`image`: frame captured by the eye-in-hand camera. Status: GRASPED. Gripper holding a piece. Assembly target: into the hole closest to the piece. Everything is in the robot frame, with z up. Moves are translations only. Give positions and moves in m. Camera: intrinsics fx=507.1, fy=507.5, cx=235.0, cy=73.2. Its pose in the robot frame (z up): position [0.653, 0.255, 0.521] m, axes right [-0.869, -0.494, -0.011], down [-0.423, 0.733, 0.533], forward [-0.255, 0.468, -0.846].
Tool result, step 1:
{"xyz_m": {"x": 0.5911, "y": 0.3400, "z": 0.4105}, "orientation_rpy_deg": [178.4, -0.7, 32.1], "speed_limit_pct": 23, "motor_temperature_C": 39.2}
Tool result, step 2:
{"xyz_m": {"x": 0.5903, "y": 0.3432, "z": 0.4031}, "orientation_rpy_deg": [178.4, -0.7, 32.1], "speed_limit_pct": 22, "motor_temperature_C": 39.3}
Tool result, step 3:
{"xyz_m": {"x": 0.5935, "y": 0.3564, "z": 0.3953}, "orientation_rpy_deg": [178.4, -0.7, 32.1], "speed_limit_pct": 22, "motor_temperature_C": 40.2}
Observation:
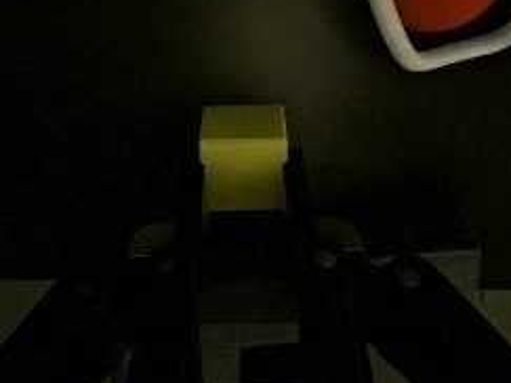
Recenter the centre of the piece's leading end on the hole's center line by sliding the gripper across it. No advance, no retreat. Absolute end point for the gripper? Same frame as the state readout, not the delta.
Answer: {"x": 0.5954, "y": 0.3576, "z": 0.4033}
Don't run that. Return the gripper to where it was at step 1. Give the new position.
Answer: {"x": 0.5911, "y": 0.3400, "z": 0.4105}
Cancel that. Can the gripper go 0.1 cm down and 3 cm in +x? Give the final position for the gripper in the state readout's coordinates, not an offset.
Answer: {"x": 0.6235, "y": 0.3564, "z": 0.3943}
